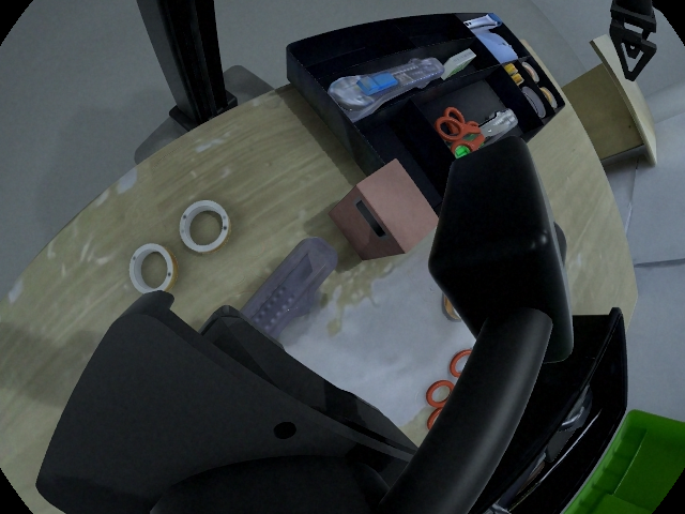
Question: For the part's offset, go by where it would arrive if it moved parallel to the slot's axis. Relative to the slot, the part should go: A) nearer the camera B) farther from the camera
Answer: A

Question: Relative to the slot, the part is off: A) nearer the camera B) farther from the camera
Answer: B

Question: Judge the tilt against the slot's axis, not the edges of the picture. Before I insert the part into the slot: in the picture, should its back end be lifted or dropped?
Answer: Lifted

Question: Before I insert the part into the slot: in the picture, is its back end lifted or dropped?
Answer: Dropped

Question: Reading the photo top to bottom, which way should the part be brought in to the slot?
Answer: Toward the bottom

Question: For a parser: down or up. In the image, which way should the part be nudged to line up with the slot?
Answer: down

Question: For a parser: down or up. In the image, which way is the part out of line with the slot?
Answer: up
